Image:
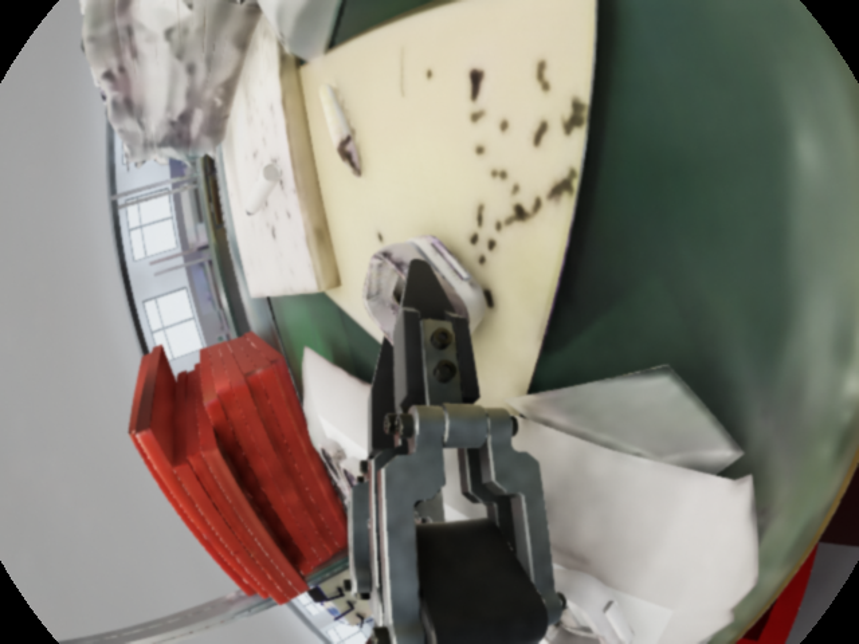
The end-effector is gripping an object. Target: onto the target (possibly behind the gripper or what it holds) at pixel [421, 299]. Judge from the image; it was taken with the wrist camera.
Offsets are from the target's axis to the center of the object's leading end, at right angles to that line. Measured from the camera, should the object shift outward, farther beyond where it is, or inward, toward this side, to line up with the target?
Outward
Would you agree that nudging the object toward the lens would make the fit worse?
Yes
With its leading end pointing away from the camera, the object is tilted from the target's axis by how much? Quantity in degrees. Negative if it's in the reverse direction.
1
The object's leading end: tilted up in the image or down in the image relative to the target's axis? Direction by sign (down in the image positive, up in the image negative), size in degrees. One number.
-7
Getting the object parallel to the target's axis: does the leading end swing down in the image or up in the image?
Down
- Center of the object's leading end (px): (419, 303)
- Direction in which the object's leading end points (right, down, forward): [0.71, -0.41, 0.58]
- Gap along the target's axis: 4.8 mm
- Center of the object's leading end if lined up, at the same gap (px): (412, 302)
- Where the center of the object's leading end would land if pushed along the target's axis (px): (428, 300)
